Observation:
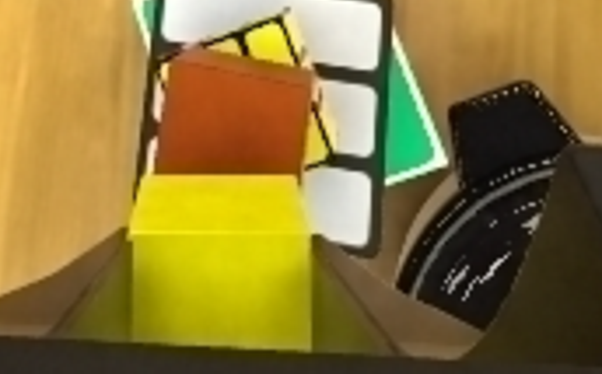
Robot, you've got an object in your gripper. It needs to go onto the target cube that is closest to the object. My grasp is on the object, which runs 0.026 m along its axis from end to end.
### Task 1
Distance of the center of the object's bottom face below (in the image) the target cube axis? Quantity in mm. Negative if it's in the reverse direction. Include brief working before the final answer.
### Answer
Leading end at (221, 258), target cube at (228, 150)
Gap along the axis ≈ 7.7 mm
Pushed straight on, it lands at (227, 244)
Its miss has a component of 94.6 px down in the image
Scale that way ≈ 6.44 px/mm
Offset = 94.6 / 6.44 = 14.7 mm
Final answer: 14.7
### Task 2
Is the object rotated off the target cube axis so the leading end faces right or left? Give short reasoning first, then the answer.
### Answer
Leading end at (221, 258)
20 mm back along its center line: (221, 316)
If it were straight, that would be at (202, 302)
The difference has a component of 18.5 px right
At about 6.97 px/mm, that's 18.5 / 6.97 = 2.7 mm
Its back end leans asin(2.7 / 20) = 8° that way, so its leading end points left
Final answer: left
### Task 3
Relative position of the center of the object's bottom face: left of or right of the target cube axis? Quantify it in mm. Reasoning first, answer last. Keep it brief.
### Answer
Leading end at (221, 258), target cube at (228, 150)
Gap along the axis ≈ 7.7 mm
Pushed straight on, it lands at (227, 244)
Its miss has a component of 2.8 px left
Scale that way ≈ 5.77 px/mm
Offset = 2.8 / 5.77 = 0.5 mm
Final answer: left, 0.5 mm
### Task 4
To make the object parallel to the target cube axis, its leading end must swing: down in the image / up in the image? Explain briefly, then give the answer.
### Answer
Leading end at (221, 258)
20 mm back along its center line: (221, 316)
If it were straight, that would be at (202, 302)
The difference has a component of 12.6 px down in the image
At about 8.01 px/mm, that's 12.6 / 8.01 = 1.6 mm
Its back end leans asin(1.6 / 20) = 5° that way, so its leading end points up in the image
Final answer: down
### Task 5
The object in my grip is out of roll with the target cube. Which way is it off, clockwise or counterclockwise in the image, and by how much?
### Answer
Counterclockwise, by 10°.
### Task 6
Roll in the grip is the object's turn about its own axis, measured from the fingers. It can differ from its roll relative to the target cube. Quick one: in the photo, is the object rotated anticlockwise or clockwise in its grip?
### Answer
It's rotated anticlockwise in its grip.
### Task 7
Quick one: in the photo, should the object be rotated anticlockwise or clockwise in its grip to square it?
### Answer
It should be rotated clockwise in its grip.
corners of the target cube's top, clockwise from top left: (168, 57), (311, 86), (292, 249), (144, 213)
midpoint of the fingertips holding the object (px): (213, 255)
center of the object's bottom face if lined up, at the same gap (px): (222, 159)
